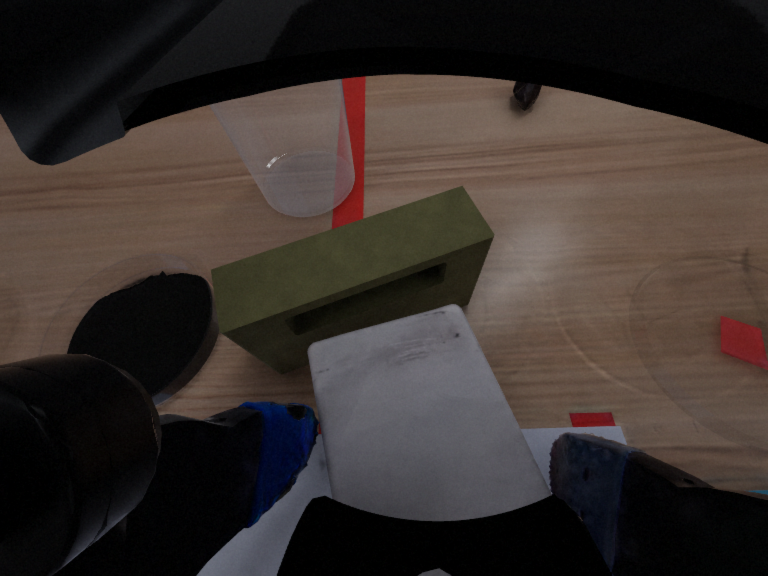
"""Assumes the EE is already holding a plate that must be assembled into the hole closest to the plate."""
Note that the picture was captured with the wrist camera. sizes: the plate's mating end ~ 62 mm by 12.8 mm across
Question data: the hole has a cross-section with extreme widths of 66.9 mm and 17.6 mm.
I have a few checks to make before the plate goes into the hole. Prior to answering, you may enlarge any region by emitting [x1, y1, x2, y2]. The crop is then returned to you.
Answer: [140, 126, 590, 576]
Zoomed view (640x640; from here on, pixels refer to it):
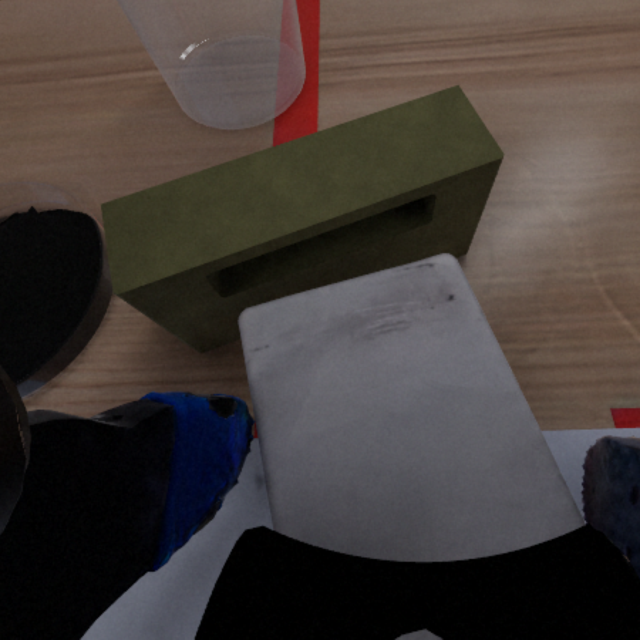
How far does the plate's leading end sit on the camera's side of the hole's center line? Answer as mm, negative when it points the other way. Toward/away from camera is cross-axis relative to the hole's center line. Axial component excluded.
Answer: -5
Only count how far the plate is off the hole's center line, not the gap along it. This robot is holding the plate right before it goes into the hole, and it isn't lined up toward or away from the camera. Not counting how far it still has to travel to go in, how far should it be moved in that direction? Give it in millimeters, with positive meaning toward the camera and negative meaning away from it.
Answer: +5 mm
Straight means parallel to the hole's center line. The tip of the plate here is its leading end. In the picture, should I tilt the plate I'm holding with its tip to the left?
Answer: Yes
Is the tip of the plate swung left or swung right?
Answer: It's swung right.
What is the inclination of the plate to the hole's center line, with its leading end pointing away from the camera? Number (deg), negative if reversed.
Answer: 6
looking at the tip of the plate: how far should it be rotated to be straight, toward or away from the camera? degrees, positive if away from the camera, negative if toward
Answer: -6°
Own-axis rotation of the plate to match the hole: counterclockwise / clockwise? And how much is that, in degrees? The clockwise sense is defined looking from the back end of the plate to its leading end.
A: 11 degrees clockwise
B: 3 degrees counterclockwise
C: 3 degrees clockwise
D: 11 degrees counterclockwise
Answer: B
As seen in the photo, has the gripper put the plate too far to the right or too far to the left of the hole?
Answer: It has put it too far to the right.
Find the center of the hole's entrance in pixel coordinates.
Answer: [326, 247]
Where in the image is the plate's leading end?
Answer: [348, 286]
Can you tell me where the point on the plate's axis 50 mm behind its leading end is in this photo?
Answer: [409, 476]
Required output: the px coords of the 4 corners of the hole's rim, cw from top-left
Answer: [202, 276], [437, 192], [431, 222], [222, 298]
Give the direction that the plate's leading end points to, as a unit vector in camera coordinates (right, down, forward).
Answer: [-0.27, -0.79, 0.55]
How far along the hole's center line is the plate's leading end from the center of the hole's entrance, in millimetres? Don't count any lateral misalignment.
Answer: 12 mm
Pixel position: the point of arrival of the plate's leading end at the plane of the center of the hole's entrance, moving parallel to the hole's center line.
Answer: [334, 251]
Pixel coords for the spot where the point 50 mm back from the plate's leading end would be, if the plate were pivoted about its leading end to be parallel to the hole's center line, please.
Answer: [422, 472]
